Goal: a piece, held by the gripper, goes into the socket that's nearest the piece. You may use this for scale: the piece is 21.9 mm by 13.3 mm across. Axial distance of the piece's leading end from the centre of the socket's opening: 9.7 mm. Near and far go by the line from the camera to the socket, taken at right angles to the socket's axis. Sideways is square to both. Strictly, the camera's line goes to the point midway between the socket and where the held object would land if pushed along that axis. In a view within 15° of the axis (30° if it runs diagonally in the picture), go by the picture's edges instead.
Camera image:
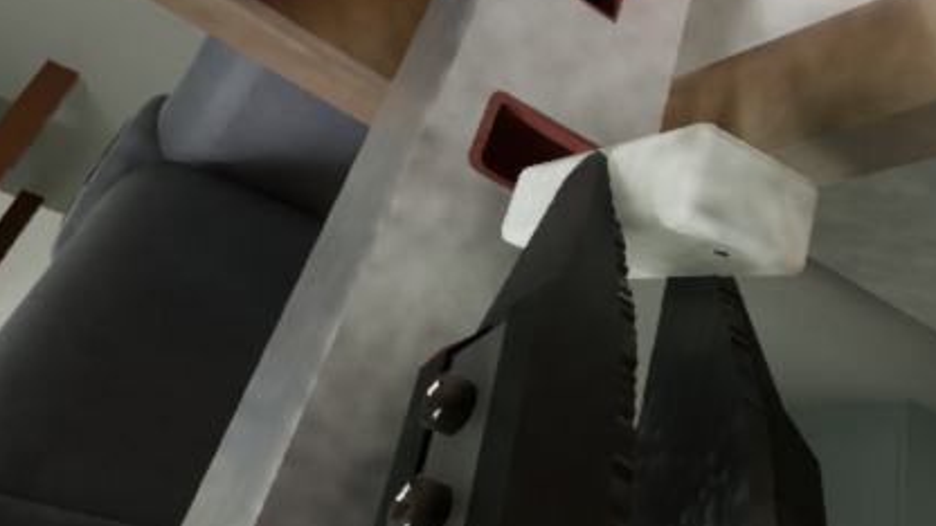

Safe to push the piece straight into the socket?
Not yet. Swing the piece's back end 8.2° toward the top of the picture and 6.7° away from the viewer, pivoting on its leading end. Turn it 4.3° clockwise, as seen from its back end. Shift the piece 12 mm toward the top of the picture and 10 mm away from the viewer. Then push it straight in.

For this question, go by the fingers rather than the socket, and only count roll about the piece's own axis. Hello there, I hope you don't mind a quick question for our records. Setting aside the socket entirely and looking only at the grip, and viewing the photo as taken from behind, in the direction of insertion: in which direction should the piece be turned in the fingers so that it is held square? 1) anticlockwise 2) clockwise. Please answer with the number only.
2

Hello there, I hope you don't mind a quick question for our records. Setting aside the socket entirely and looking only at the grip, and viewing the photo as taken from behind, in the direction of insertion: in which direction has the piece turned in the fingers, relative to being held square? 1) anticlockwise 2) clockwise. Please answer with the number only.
1

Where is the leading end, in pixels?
(562, 224)

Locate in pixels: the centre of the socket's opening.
(544, 159)

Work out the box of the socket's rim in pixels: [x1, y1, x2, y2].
[477, 97, 602, 220]

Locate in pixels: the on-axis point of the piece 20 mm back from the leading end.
(630, 216)

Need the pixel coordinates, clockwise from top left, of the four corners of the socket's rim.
(502, 97), (602, 155), (585, 220), (477, 165)

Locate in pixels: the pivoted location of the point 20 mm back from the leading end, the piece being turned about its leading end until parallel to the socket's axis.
(633, 192)

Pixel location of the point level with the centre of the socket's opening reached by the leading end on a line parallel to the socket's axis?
(533, 237)

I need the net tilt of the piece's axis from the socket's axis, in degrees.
10.6
